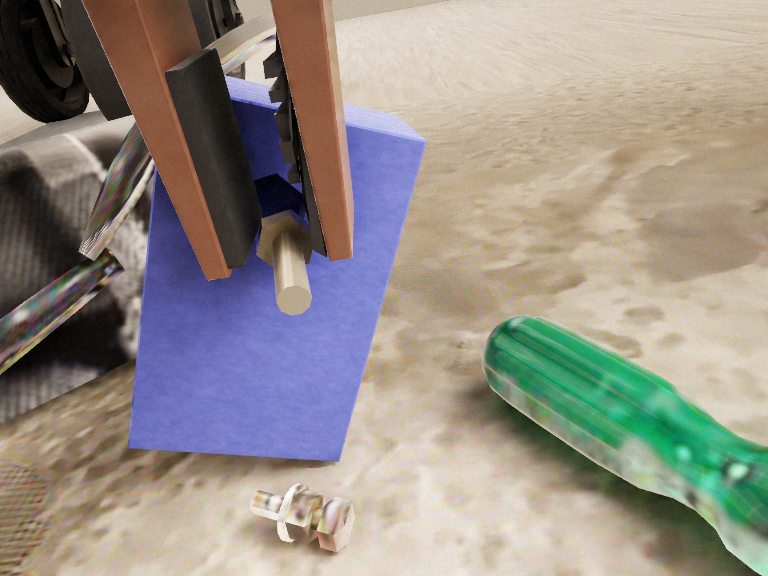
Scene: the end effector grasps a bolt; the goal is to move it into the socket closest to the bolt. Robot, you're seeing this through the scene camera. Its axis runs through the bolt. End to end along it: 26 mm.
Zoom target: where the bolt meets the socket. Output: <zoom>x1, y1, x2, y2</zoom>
<zoom>140, 110, 360, 330</zoom>
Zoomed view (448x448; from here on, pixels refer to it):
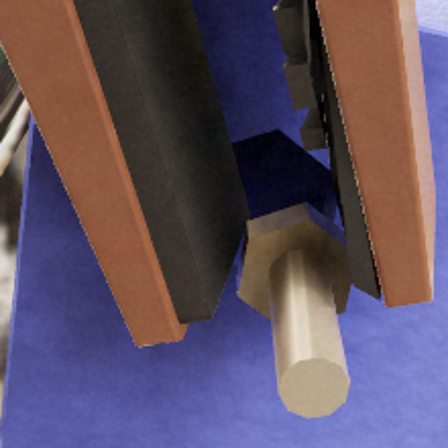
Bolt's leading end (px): (295, 257)
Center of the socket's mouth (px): (264, 204)
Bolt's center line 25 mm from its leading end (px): (313, 382)
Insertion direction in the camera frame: [-0.19, -0.43, 0.88]
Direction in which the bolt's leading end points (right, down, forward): [-0.20, -0.49, 0.85]
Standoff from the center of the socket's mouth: 19.7 mm
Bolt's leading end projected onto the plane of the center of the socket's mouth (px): (288, 198)
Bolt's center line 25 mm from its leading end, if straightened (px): (306, 363)

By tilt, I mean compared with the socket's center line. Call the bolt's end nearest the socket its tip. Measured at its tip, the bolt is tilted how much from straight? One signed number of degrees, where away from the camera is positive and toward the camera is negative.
-4°

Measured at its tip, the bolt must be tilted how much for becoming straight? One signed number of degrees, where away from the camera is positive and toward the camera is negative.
+4°
